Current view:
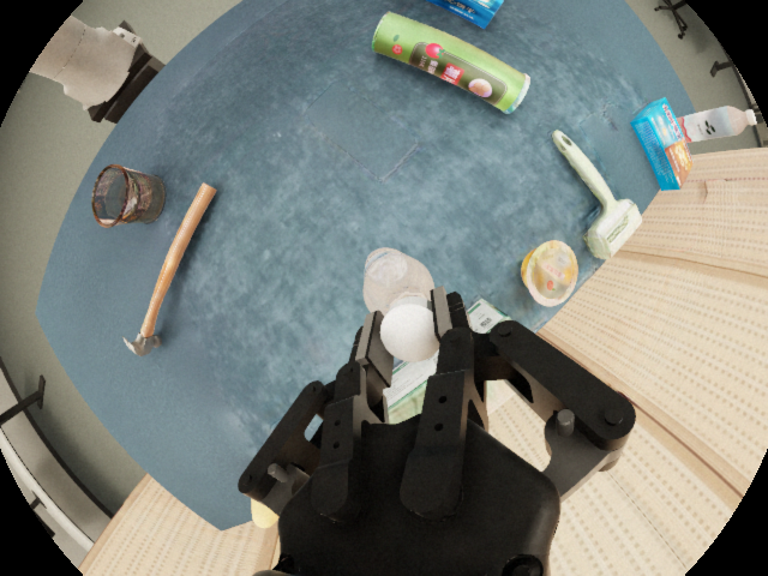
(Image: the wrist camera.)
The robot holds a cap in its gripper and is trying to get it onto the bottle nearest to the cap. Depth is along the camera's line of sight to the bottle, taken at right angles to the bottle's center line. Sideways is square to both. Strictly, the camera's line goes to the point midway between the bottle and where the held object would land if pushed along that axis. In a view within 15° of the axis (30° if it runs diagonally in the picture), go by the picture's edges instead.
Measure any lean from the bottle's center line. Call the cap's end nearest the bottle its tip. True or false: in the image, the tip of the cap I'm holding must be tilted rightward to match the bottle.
False
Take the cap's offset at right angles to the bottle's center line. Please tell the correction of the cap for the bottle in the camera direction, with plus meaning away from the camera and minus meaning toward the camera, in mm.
-3.6 mm
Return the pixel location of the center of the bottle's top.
[410, 313]
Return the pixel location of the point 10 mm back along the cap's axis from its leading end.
[412, 331]
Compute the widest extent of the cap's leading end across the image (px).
58 px
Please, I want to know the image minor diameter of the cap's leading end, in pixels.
54 px
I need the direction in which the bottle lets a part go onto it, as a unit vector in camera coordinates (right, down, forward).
[-0.05, -0.19, 0.98]
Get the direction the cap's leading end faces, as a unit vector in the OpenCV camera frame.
[0.22, -0.25, 0.94]
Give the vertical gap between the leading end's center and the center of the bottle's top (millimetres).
8.1 mm
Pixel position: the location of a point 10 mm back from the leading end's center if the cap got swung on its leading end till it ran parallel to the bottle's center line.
[417, 330]
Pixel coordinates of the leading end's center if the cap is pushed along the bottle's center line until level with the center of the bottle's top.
[412, 319]
